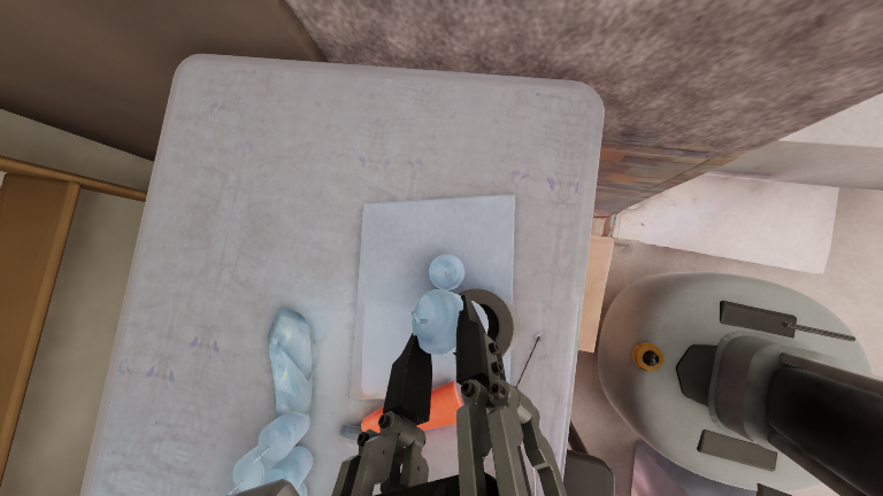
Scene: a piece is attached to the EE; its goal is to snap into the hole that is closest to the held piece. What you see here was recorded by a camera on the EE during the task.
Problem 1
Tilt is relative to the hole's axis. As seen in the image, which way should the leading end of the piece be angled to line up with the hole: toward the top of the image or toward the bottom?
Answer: top

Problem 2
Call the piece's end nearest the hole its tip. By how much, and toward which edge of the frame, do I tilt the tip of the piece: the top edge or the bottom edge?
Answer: 3° toward the top edge

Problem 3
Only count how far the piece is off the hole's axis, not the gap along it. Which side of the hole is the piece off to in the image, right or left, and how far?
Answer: Right, 2.7 mm

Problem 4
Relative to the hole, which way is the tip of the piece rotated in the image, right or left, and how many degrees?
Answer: Right, 11 degrees

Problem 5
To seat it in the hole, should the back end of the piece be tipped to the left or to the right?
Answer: right

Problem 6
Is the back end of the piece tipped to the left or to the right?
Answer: left
